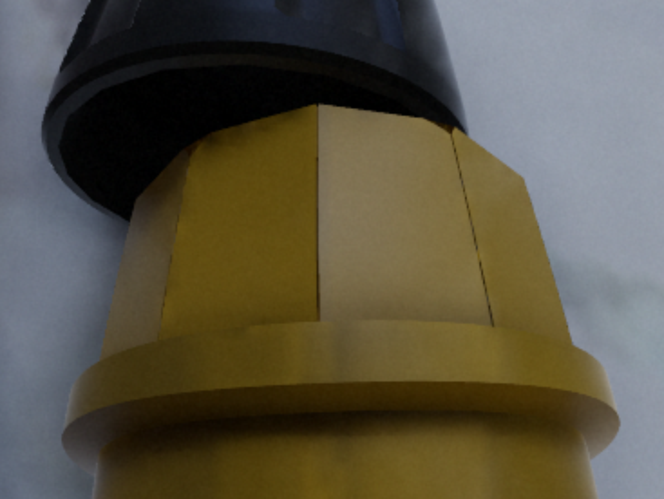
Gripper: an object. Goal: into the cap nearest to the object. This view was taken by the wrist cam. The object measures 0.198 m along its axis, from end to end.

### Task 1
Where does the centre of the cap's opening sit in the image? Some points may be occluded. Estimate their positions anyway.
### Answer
x=253, y=183
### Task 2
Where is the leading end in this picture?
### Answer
x=334, y=257
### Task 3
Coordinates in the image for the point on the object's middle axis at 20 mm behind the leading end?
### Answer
x=340, y=425
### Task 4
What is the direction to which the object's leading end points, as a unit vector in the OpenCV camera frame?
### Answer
[-0.05, -0.66, 0.75]
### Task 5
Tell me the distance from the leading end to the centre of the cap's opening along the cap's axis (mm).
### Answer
9.3 mm
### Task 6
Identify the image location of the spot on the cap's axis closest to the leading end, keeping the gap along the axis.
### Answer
x=250, y=256
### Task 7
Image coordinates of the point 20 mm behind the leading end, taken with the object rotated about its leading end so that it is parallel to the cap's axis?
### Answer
x=337, y=434
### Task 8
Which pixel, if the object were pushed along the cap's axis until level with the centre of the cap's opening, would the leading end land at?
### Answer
x=333, y=184
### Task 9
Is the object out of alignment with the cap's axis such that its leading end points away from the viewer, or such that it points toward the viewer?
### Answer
Away
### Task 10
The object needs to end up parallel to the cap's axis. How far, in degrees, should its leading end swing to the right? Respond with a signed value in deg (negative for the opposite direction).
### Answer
0
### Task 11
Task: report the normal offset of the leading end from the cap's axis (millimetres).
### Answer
9.6 mm
